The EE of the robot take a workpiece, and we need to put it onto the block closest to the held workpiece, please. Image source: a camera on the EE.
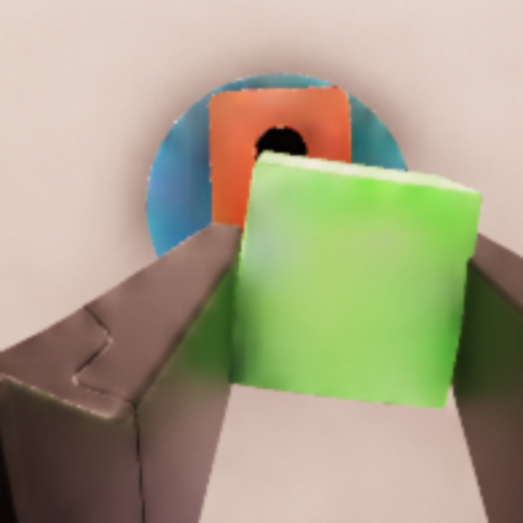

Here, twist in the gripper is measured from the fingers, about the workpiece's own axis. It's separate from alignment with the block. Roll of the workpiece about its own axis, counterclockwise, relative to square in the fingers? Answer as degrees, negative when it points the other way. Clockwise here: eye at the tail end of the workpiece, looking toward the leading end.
-6

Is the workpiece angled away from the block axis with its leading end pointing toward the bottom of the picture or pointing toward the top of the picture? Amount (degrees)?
Up, 2 degrees

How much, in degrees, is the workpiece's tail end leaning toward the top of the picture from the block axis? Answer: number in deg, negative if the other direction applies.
-2

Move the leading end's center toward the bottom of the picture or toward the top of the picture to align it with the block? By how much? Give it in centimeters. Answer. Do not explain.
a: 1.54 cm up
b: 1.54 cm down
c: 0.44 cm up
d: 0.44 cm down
c

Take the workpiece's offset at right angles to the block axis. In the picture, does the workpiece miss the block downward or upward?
It misses downward in the picture.

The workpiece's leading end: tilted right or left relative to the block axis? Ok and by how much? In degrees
Right, 1 degree

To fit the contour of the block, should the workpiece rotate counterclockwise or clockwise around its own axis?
Counterclockwise

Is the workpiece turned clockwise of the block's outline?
Yes.
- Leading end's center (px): x=338, y=253
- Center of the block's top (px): x=282, y=207
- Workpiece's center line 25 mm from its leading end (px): x=351, y=288

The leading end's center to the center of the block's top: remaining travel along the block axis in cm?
Can't tell exactly when looking along the axis: roughly 1.60 to 3.20 cm. A side view would help.
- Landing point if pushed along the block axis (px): x=327, y=231
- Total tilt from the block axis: 2 degrees
